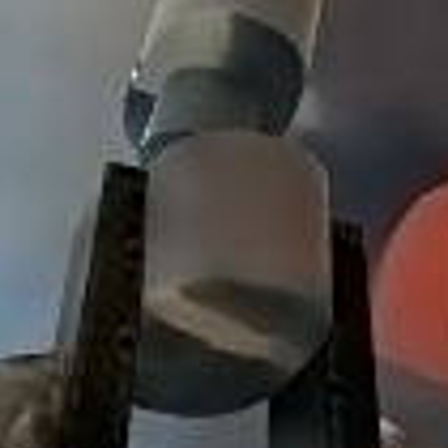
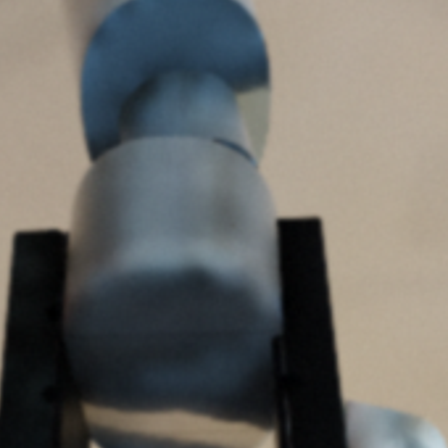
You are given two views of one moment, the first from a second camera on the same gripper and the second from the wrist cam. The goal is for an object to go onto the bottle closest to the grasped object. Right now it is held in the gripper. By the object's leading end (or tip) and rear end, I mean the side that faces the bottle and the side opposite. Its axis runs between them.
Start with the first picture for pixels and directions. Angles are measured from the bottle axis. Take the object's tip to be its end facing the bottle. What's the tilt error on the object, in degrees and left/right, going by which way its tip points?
9.8° left
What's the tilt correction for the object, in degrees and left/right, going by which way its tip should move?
9.8° right
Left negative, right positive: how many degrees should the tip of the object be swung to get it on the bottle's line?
9.8°
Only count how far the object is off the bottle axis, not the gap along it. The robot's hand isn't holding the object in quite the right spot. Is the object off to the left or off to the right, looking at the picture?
It's off to the right.
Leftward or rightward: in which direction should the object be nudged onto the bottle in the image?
Leftward
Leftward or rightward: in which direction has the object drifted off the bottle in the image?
Rightward
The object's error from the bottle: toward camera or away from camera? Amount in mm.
Toward camera, 3.5 mm.
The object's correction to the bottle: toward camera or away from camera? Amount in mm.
Away from camera, 3.5 mm.
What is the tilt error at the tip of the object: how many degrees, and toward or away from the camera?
4.8° toward the camera
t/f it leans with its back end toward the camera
false
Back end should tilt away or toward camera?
toward
